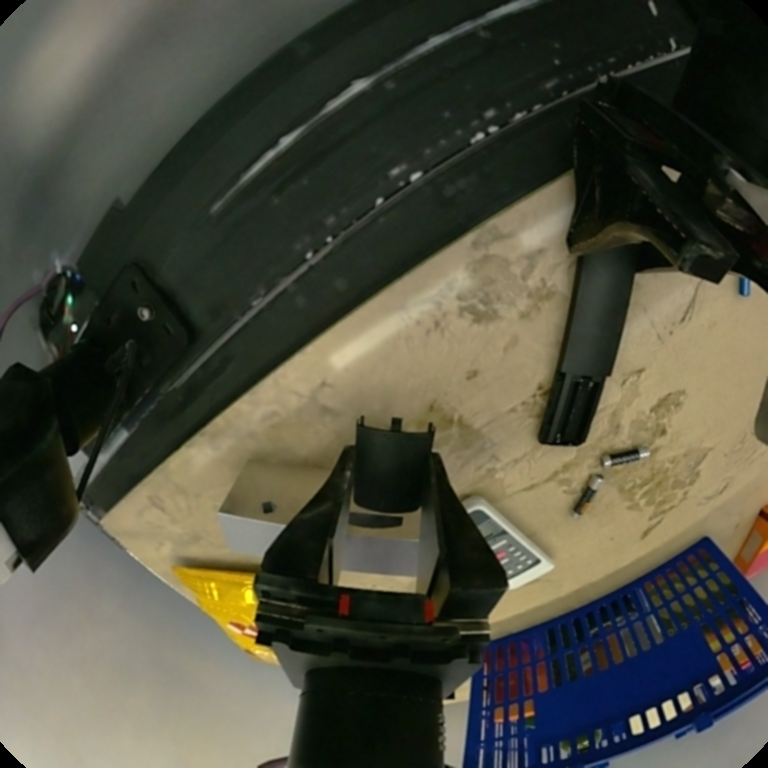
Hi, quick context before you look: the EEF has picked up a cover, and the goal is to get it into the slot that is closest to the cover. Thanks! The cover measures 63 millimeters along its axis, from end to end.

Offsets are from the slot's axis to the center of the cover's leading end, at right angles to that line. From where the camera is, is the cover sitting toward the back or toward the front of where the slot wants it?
front
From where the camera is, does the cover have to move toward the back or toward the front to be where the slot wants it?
back
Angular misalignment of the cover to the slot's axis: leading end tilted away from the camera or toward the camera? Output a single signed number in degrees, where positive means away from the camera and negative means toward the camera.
1.0
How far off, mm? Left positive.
-10 mm
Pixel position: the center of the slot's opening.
(369, 520)
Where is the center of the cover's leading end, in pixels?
(386, 509)
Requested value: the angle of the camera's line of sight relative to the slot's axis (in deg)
42.5 degrees
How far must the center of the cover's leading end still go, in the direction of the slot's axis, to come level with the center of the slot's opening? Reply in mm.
20 mm
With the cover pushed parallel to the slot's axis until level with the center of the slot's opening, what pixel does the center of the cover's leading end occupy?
(383, 532)
